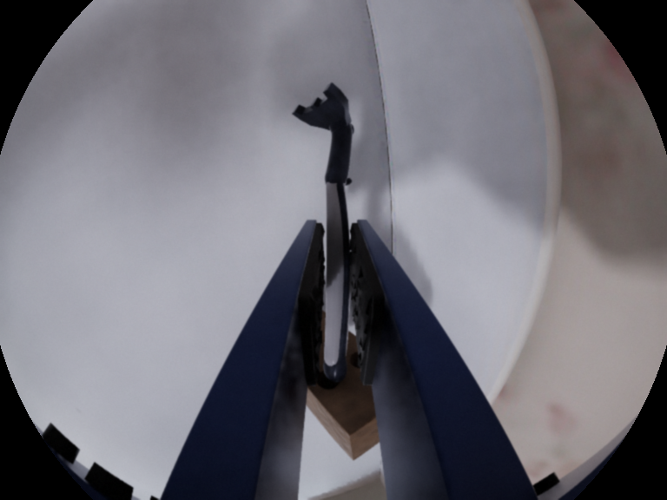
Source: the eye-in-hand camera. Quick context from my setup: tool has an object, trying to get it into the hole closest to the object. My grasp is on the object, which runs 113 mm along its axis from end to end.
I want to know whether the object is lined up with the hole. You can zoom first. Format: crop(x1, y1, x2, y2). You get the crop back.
crop(270, 290, 390, 410)
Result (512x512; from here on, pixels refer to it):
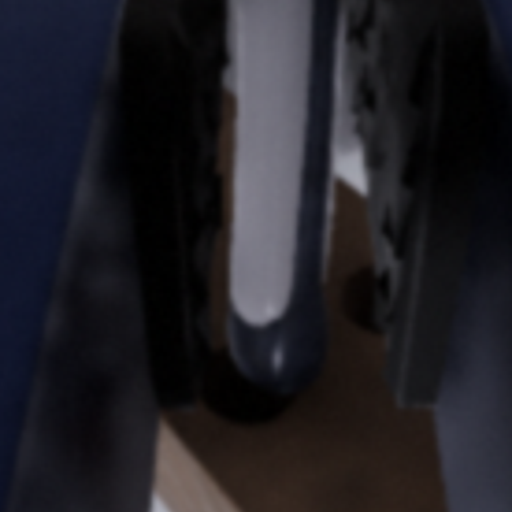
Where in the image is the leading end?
(278, 372)
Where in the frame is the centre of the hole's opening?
(245, 382)
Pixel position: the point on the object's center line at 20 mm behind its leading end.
(280, 209)
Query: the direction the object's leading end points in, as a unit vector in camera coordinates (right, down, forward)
[0.00, 0.99, 0.13]
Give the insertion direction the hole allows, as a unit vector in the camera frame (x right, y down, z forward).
[0.11, 0.93, 0.35]
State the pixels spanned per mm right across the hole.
9.6
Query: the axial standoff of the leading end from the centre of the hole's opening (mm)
2
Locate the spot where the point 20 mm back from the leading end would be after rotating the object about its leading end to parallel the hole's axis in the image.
(256, 238)
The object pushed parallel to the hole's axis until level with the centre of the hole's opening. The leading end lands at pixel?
(280, 383)
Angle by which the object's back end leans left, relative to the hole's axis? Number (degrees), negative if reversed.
-8
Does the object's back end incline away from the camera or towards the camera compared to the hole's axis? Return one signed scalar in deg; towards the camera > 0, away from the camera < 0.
-12
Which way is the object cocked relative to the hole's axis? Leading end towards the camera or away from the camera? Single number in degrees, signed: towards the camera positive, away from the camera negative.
+12
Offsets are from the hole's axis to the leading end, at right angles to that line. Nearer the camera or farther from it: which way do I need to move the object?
Farther from it.
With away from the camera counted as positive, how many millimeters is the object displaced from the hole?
-1 mm
